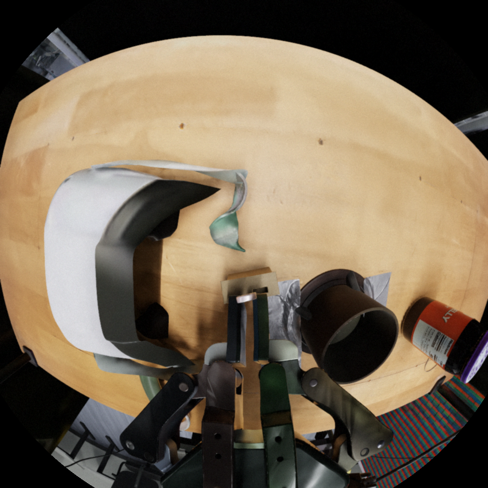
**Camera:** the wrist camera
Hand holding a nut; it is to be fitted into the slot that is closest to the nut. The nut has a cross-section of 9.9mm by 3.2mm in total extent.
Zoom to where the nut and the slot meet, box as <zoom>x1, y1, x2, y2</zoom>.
<zoom>200, 260, 300, 360</zoom>
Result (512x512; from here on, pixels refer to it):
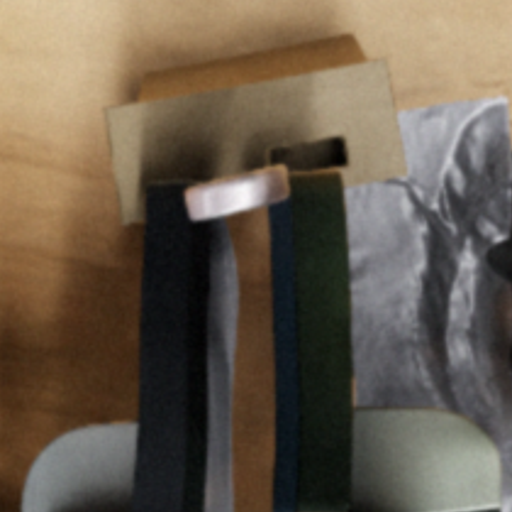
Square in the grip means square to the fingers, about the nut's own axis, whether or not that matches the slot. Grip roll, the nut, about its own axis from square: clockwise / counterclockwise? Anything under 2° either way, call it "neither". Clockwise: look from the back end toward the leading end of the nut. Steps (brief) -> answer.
Across its leading end, its midline runs from [245, 172] to [252, 199]
Square in the fingers, that would run from [248, 172] to [249, 199]
So it's rolled about 10° counterclockwise
So: Counterclockwise
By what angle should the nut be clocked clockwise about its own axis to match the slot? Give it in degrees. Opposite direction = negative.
4
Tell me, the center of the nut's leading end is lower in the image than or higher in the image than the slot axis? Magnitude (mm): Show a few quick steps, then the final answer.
Leading end at [248, 186], slot at [307, 158]
Gap along the axis ≈ 16.4 mm
Pushed straight in, it lands at [256, 182]
Its miss has a component of 23.7 px toward the bottom of the picture
Scale that way ≈ 7.52 px/mm
Offset = 23.7 / 7.52 = 3.2 mm
So: Lower, 3.2 mm
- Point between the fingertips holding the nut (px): [250, 208]
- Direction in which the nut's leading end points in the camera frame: [0.09, 0.22, 0.97]
